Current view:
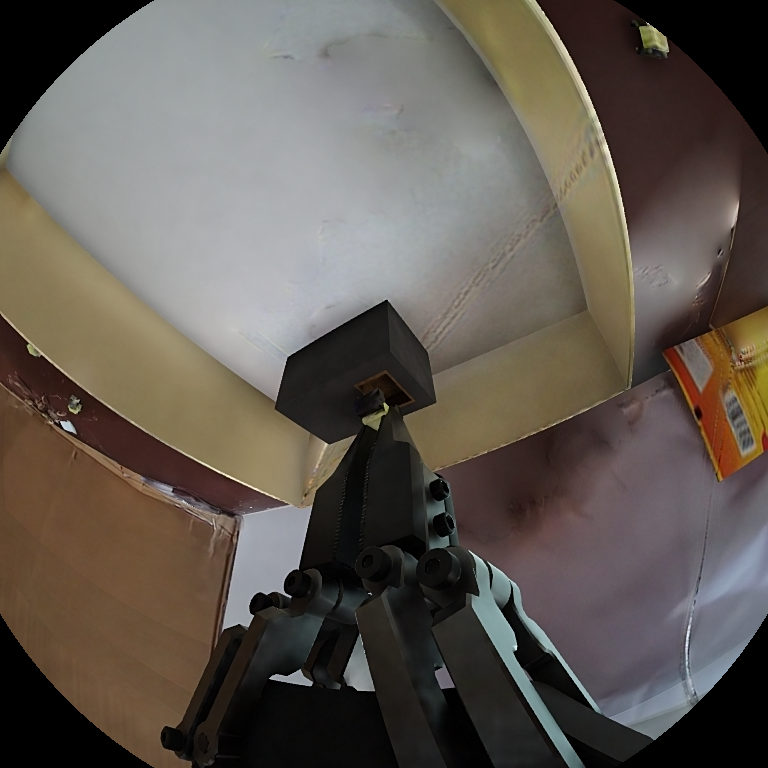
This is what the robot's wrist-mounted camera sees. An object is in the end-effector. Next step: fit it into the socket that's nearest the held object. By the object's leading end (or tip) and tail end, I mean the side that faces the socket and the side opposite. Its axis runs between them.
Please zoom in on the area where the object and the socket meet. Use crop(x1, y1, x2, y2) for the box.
crop(310, 340, 420, 450)
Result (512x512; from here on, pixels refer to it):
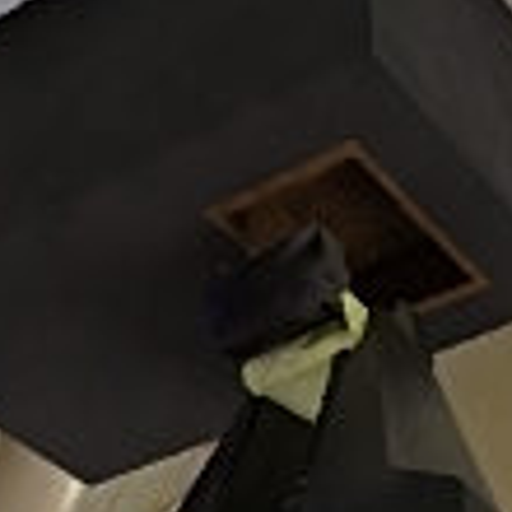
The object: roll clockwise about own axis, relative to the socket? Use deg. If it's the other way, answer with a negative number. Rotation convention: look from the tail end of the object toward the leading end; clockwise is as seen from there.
3
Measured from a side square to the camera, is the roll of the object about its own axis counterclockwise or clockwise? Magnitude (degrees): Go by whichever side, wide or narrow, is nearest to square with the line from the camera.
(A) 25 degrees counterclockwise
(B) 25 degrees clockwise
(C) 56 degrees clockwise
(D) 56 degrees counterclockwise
A
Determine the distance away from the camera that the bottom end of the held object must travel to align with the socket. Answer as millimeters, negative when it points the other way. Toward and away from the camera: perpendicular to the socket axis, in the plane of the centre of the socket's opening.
-2.5
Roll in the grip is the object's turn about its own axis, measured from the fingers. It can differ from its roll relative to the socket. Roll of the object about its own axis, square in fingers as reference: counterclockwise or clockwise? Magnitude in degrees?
5 degrees clockwise
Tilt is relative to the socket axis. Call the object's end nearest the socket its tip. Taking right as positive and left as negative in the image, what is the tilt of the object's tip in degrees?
-8°
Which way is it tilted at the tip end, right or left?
left
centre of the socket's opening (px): [352, 249]
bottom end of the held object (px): [314, 284]
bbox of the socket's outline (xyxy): [224, 156, 473, 330]
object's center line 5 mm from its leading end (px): [324, 335]
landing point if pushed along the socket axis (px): [314, 270]
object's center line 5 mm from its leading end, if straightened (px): [315, 335]
